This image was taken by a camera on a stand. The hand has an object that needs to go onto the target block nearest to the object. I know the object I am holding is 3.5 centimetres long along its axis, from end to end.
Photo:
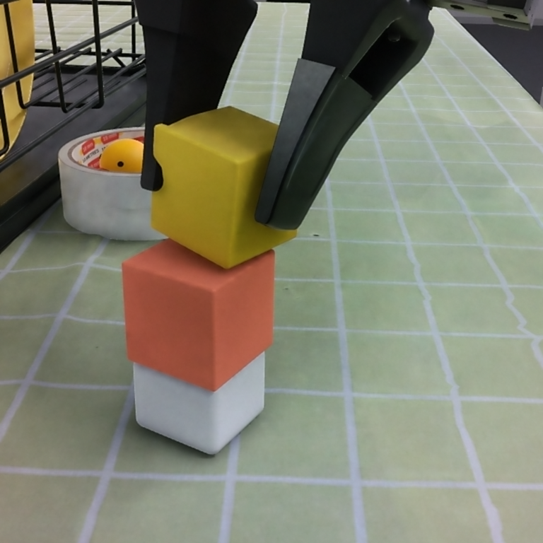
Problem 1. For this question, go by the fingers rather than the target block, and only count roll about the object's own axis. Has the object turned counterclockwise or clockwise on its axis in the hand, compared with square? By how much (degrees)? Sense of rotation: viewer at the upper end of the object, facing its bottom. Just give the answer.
12 deg clockwise
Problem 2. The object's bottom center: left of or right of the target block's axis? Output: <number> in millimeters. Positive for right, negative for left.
7.8
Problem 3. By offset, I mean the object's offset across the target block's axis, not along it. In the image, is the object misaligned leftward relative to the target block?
No
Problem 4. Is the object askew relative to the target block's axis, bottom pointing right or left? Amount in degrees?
5 deg left
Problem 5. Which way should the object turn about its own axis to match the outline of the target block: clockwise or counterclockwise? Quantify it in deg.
9 deg counterclockwise
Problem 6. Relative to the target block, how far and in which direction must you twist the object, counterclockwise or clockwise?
Twist it 9° counterclockwise.
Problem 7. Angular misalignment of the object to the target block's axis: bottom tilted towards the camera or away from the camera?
Away
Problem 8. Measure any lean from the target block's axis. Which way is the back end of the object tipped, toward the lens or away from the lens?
Toward the lens
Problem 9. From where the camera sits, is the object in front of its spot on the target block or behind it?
behind
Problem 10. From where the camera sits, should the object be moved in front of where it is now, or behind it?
in front
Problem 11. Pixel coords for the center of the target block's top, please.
(199, 254)
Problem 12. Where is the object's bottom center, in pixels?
(224, 233)
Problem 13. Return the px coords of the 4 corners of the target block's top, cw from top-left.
(119, 261), (188, 225), (276, 248), (213, 290)
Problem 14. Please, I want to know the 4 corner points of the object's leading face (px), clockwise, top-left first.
(148, 228), (221, 200), (297, 237), (226, 271)
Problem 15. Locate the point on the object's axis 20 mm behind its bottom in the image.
(229, 176)
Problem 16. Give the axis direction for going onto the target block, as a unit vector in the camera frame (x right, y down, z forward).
[-0.02, 0.90, 0.43]
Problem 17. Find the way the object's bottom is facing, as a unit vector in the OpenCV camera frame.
[-0.11, 0.86, 0.50]
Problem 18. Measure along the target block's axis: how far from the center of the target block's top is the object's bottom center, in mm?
3.2 mm
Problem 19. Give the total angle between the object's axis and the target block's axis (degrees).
7
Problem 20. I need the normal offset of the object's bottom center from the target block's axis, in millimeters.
12.4
